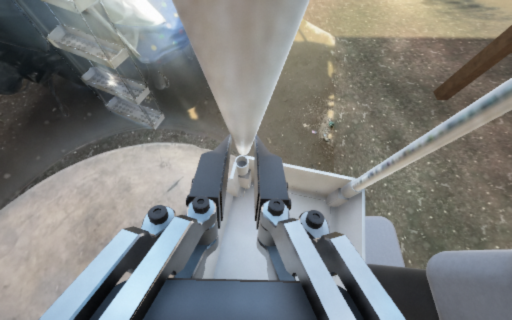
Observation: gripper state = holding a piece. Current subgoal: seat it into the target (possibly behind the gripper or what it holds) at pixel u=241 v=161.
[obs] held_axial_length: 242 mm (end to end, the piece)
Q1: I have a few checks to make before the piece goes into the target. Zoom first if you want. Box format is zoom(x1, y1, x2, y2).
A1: zoom(200, 80, 300, 180)
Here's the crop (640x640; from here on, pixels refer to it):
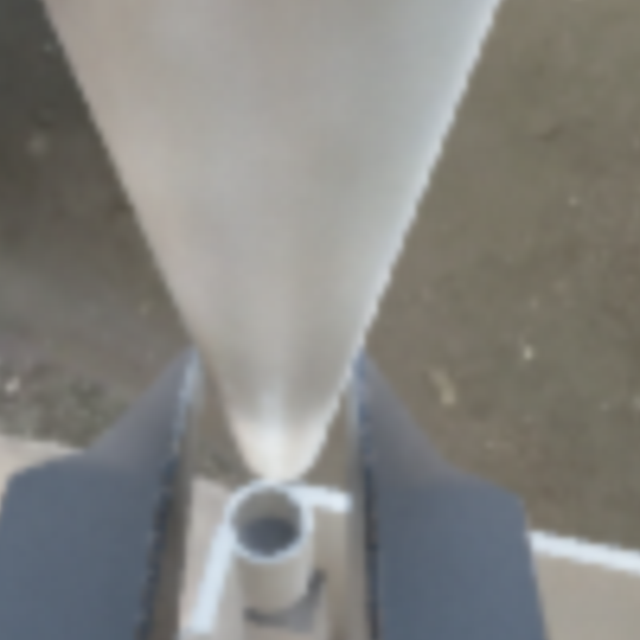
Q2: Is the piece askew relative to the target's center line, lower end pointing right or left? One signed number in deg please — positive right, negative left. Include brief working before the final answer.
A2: Lower end at x=279, y=442
50 mm back along its center line: x=278, y=416
If it were straight, that would be at x=278, y=291
The difference has a component of 1.7 px left
At about 6.89 px/mm, that's 1.7 / 6.89 = 0.2 mm
Its rear end leans asin(0.2 / 50) = 0° that way
=> 0
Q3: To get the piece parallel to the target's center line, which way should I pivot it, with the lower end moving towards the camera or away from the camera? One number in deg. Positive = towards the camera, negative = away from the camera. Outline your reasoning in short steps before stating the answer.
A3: If it were straight, the piece would be seen about 26° from end-on
It's seen about 4° from end-on
Its rear end leans 26 - 4 = 22° towards the camera, so its lower end points away from the camera
=> 22
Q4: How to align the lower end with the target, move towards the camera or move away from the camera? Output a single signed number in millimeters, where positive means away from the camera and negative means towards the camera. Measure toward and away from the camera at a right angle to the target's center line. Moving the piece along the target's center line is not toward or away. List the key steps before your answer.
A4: Lower end at x=279, y=442, target at x=267, y=521
Gap along the axis ≈ 36.7 mm
Pushed straight in, it lands at x=279, y=521
Its miss has a component of 0.3 px away from the camera
Scale that way ≈ 4.49 px/mm
Offset = 0.3 / 4.49 = 0.1 mm
=> -0.1
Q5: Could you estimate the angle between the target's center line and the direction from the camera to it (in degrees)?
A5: 23°
